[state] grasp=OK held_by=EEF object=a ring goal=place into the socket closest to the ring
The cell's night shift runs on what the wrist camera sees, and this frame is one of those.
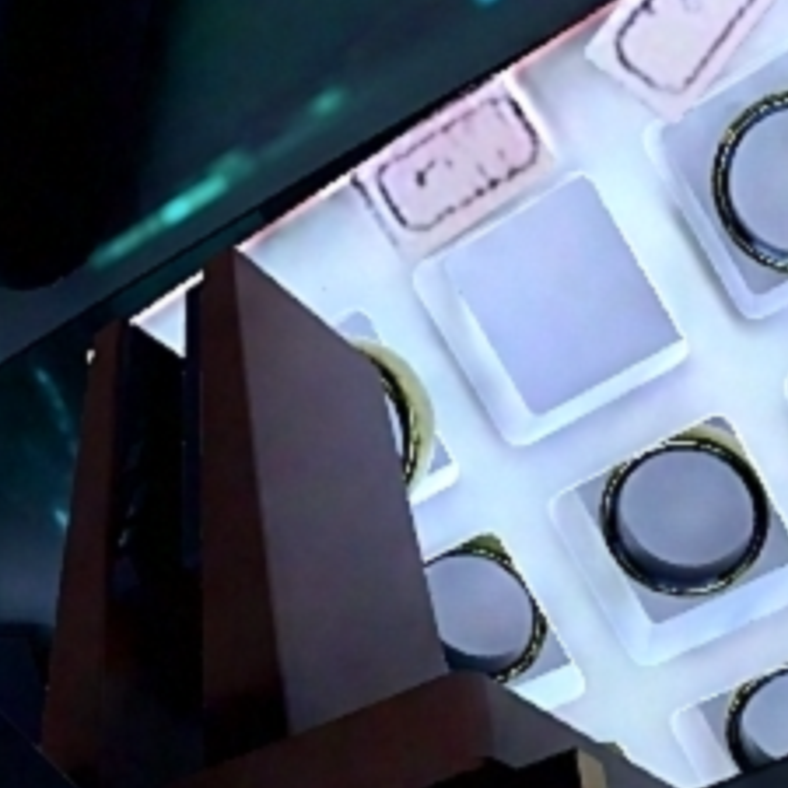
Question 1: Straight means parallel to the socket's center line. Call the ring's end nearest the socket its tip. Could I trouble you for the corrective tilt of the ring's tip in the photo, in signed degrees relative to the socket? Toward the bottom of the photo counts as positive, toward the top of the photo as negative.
-4°
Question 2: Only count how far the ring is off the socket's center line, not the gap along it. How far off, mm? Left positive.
-8 mm
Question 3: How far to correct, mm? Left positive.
8 mm
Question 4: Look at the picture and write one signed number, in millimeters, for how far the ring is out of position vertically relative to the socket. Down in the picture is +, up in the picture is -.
-6 mm
